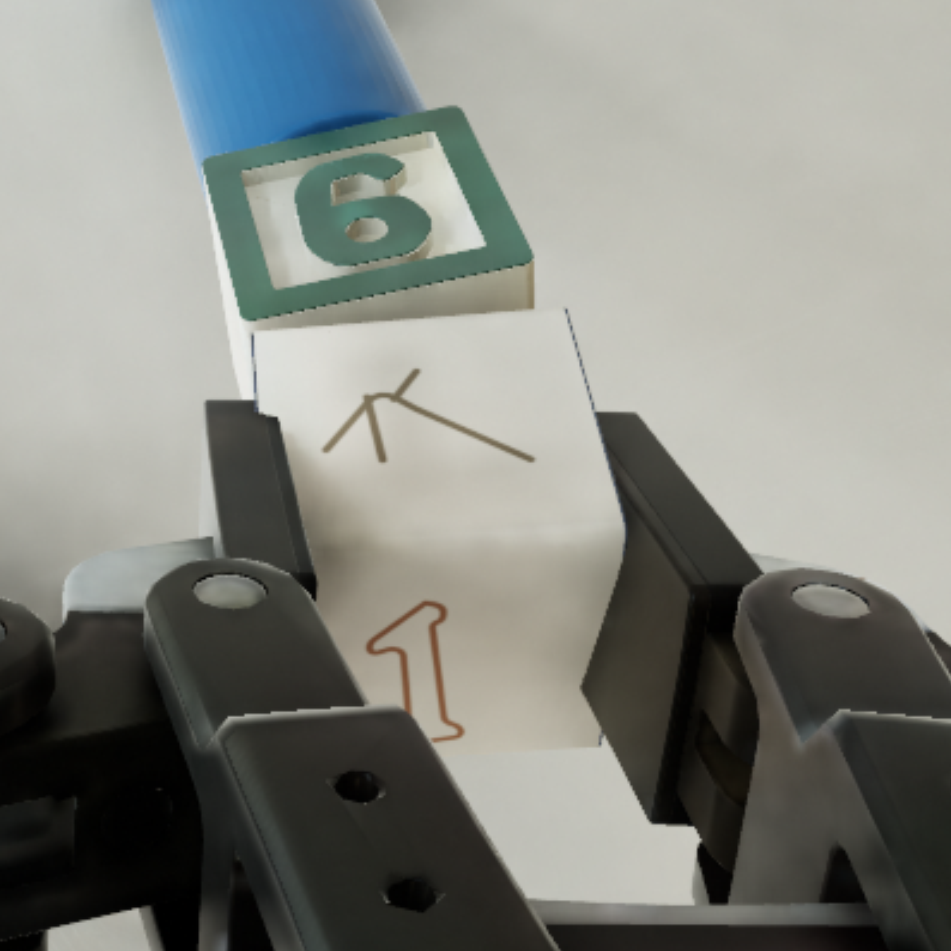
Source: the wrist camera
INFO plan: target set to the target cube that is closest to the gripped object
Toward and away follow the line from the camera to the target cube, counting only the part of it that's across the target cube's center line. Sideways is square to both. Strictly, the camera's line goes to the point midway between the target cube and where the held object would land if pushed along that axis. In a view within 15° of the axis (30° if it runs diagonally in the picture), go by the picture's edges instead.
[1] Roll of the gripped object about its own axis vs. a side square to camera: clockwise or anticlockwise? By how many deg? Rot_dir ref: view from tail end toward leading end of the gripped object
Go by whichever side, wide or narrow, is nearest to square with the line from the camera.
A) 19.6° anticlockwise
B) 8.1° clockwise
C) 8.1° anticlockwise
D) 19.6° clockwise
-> B
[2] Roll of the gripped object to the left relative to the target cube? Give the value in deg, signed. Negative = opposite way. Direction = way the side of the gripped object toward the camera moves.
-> -4.0
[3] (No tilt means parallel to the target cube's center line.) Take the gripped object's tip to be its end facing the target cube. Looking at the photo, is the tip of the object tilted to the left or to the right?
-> To the right.
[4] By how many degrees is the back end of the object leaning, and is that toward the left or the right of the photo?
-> 6.1°, toward the left.
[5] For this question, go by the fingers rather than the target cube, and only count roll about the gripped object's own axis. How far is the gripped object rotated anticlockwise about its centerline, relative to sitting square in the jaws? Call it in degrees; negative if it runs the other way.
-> +7.3
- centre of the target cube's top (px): (399, 404)
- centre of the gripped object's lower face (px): (405, 428)
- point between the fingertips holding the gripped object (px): (406, 504)
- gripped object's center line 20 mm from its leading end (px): (433, 573)
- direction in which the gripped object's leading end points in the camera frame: [0.00, -0.65, 0.76]
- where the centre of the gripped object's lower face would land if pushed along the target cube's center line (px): (397, 405)
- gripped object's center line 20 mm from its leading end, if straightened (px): (456, 571)
